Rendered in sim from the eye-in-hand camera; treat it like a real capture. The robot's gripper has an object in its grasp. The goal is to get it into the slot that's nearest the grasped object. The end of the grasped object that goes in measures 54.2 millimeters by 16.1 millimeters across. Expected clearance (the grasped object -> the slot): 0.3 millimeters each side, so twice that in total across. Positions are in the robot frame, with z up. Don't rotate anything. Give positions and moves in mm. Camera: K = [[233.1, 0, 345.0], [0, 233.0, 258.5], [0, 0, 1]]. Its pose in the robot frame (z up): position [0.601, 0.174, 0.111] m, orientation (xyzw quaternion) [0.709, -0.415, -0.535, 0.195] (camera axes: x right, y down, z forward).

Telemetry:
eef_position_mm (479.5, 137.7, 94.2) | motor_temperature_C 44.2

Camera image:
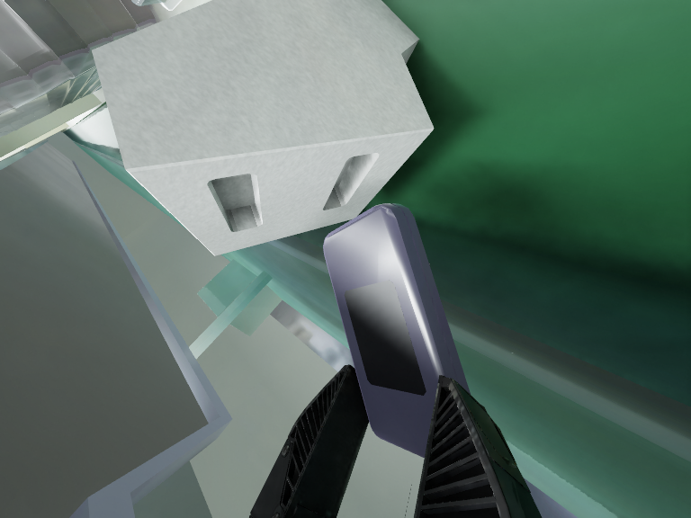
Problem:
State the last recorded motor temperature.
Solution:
44.2 C
